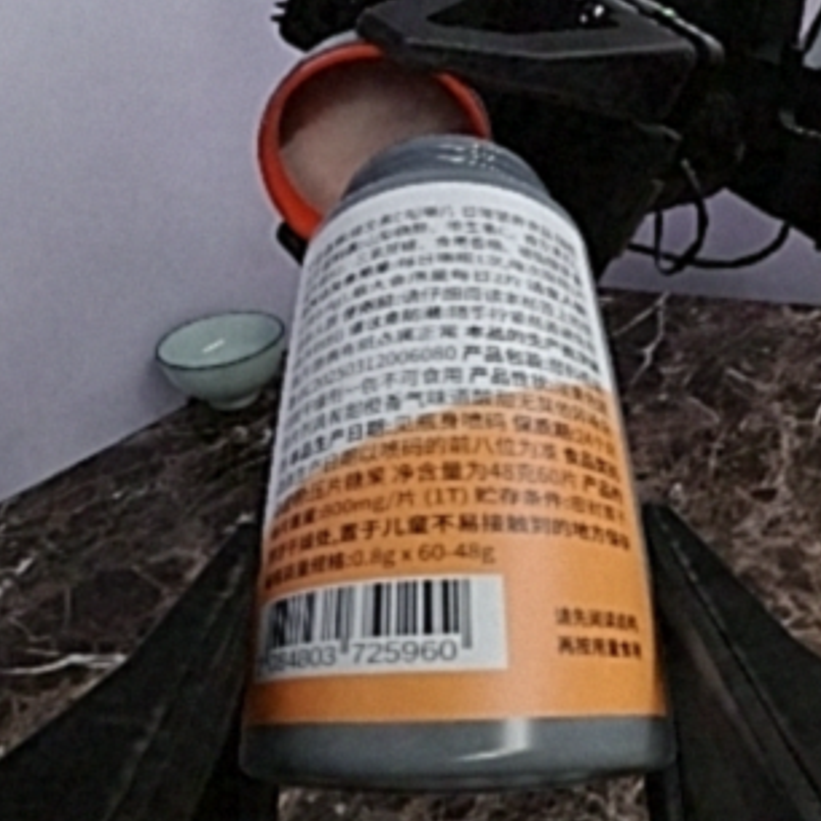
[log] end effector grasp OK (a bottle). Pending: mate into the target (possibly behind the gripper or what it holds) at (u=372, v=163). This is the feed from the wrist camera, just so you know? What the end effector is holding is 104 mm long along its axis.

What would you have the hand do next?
Swing the bottle's rear end 15 degrees nearer to the camera, pivoting on its leading end. Shift the bottle 15.7 mm to the left and 5.7 mm nearer to the camera. Then guide it straight in.
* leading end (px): [444, 217]
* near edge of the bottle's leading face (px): [455, 132]
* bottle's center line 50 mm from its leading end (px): [450, 432]
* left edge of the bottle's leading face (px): [339, 211]
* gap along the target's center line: 11.5 mm
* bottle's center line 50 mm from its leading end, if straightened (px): [448, 376]
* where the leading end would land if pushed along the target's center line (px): [443, 192]
